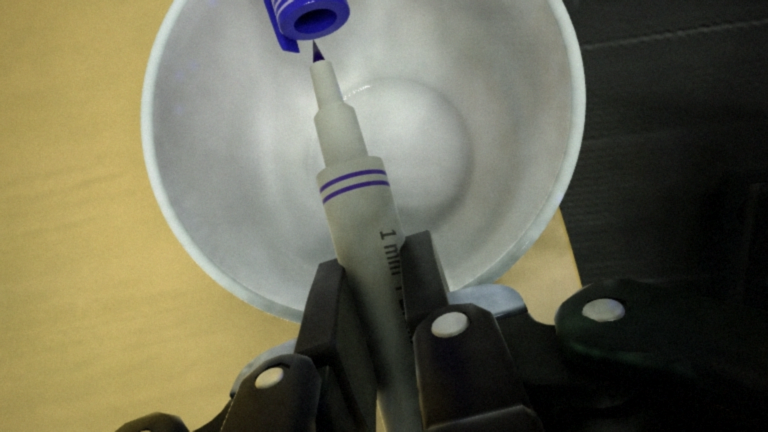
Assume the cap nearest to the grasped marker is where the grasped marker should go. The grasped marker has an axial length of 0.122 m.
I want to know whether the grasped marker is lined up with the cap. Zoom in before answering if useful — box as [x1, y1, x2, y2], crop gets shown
[170, 0, 380, 210]
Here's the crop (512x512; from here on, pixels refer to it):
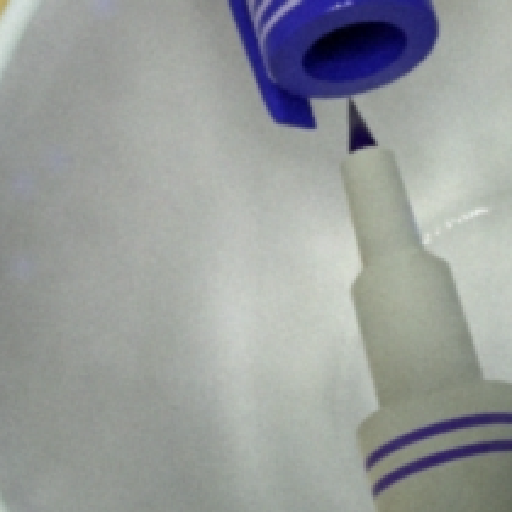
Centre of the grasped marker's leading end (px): [347, 92]
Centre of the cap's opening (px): [355, 52]
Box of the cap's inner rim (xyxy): [302, 21, 407, 81]
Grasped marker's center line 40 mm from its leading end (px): [452, 464]
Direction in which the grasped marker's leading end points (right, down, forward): [-0.27, -0.94, 0.20]
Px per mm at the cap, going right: 9.8
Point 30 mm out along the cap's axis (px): [439, 327]
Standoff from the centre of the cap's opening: 0.5 cm
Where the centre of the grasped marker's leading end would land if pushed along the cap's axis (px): [334, 48]
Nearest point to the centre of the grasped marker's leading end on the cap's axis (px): [368, 95]
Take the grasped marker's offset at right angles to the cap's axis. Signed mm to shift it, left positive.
-2 mm
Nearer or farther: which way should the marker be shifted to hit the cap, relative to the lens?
Farther
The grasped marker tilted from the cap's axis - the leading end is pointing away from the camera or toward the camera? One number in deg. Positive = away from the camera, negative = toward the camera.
6
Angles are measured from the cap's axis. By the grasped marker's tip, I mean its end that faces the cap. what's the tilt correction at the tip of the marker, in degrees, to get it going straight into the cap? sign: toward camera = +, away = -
+6°
